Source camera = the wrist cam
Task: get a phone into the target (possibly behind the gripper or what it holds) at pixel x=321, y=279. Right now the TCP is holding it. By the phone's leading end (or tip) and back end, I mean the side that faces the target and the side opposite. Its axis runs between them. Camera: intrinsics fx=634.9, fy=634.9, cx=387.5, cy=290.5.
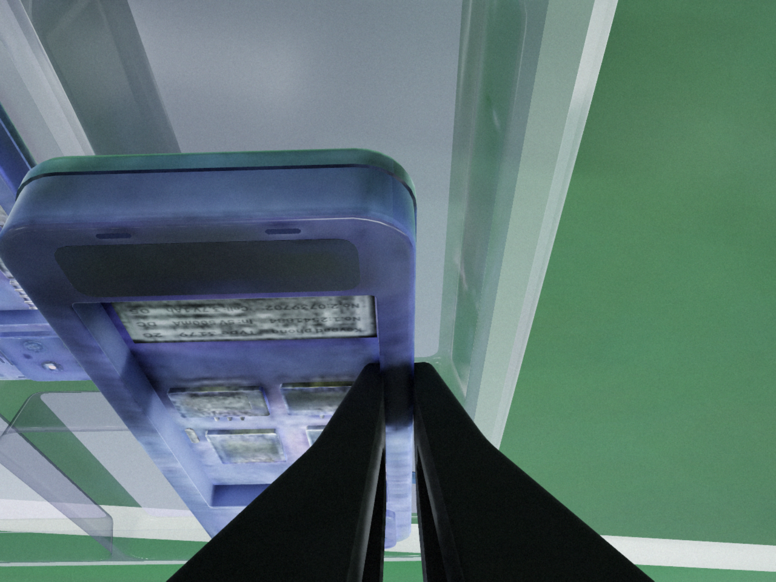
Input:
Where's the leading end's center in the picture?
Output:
[294, 388]
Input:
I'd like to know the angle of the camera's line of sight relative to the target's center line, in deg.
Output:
51°
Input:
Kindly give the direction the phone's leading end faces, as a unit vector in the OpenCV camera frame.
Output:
[-0.02, -0.78, 0.62]
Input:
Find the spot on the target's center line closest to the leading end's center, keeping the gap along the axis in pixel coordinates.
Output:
[312, 400]
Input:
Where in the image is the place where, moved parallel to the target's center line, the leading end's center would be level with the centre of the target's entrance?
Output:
[306, 265]
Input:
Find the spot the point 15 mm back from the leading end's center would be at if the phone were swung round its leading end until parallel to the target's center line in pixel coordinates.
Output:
[288, 454]
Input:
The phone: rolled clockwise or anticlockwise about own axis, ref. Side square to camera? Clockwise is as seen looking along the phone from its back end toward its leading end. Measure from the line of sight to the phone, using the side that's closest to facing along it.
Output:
anticlockwise
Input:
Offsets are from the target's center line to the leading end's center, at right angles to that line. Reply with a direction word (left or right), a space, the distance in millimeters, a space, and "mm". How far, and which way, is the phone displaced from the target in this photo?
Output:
left 4.0 mm
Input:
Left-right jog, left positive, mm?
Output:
-4.0 mm
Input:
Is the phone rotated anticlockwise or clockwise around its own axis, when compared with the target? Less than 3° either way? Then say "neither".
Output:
neither
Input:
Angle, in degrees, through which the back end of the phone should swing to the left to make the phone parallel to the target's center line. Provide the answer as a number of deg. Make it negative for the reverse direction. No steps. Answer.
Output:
+1
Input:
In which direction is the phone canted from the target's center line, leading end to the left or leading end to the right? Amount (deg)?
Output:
left, 1°
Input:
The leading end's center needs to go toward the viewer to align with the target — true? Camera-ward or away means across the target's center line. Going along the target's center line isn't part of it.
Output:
no
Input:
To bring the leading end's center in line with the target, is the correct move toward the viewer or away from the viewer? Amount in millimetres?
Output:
away, 5.0 mm
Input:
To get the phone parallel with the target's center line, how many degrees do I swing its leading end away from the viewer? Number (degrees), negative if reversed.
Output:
0
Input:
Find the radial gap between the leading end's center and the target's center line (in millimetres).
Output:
6.4 mm
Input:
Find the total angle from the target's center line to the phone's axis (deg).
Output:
1°
